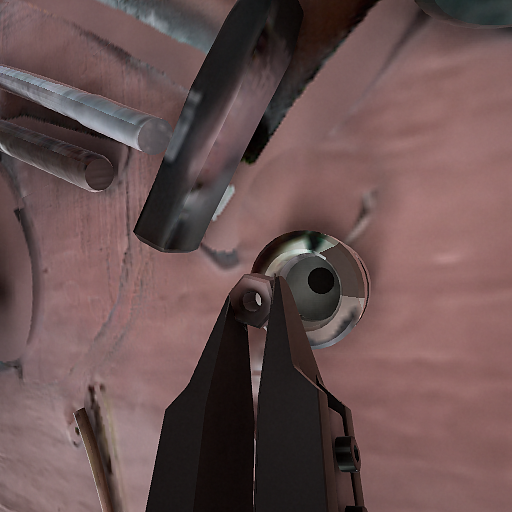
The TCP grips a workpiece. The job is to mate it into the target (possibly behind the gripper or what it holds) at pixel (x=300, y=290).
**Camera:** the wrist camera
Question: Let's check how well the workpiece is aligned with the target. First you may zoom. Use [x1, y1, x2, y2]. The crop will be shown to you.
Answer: [160, 170, 390, 400]
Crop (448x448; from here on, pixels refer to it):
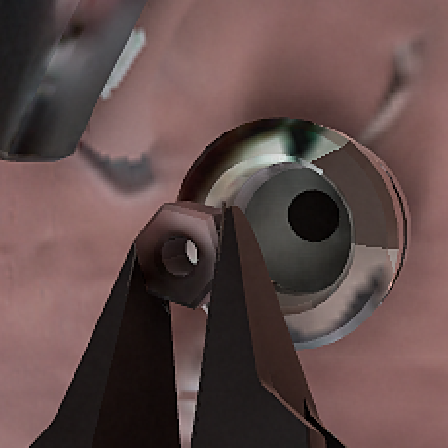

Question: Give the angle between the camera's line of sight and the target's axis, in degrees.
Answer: 19 deg

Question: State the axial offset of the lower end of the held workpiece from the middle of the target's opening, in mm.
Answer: 5.4 mm

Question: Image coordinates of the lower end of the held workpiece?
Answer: (204, 248)

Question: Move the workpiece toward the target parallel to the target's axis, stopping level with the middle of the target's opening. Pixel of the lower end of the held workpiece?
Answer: (218, 244)

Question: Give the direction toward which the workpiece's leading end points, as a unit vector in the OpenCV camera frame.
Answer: [0.44, 0.02, 0.90]

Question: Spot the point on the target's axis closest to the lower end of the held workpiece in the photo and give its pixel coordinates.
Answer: (262, 237)

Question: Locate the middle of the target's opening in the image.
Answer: (273, 234)

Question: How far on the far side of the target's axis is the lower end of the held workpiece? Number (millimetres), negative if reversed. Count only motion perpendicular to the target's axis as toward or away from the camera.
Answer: +9.9

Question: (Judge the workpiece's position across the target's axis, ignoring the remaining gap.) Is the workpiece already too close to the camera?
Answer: No

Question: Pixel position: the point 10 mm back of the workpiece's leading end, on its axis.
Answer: (176, 255)

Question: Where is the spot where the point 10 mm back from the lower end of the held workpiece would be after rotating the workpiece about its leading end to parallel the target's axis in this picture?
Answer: (176, 256)

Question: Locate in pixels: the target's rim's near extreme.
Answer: (349, 210)
